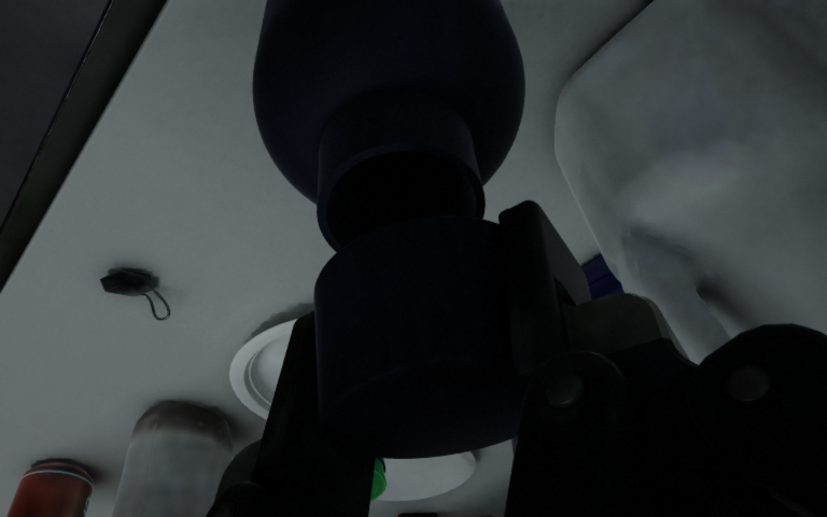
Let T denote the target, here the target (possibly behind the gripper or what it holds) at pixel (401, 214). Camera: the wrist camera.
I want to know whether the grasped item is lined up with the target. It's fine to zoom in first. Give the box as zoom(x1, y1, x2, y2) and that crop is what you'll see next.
zoom(290, 50, 730, 490)
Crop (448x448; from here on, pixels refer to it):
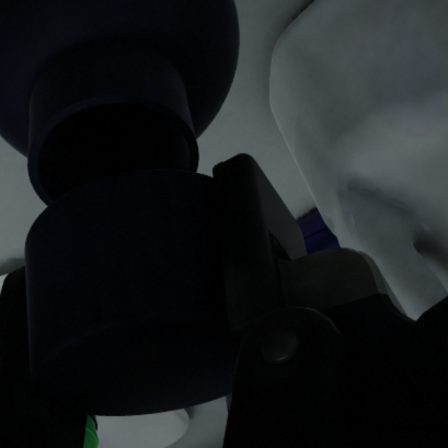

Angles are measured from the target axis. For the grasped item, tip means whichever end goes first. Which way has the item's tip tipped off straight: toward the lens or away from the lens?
Toward the lens, by 9.1°.

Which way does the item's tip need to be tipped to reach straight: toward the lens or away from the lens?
Away from the lens, by 9.1°.

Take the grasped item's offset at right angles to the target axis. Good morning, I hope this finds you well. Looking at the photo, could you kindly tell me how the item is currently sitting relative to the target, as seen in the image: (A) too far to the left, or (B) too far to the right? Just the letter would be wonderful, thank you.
B

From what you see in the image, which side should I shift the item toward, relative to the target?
The left

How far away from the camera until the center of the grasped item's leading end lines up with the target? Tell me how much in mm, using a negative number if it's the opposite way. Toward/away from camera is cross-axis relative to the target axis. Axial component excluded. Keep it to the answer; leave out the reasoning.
+1

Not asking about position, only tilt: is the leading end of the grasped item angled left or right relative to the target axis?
Left
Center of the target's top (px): [114, 167]
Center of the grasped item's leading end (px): [138, 239]
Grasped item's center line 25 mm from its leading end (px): [160, 365]
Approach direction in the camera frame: [-0.08, -0.71, 0.70]
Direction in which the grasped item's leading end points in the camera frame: [-0.13, -0.80, 0.58]
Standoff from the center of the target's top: 22 mm
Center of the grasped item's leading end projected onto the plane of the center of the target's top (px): [128, 163]
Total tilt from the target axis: 9.4 degrees
